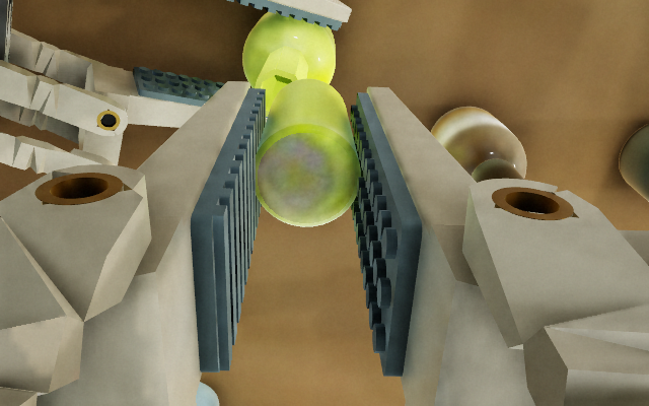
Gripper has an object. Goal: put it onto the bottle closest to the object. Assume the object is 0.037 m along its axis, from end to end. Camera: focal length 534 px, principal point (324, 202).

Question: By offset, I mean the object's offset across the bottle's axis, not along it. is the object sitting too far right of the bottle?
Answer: yes

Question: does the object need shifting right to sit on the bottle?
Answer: no

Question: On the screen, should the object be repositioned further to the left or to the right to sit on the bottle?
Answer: It should be repositioned further to the left.
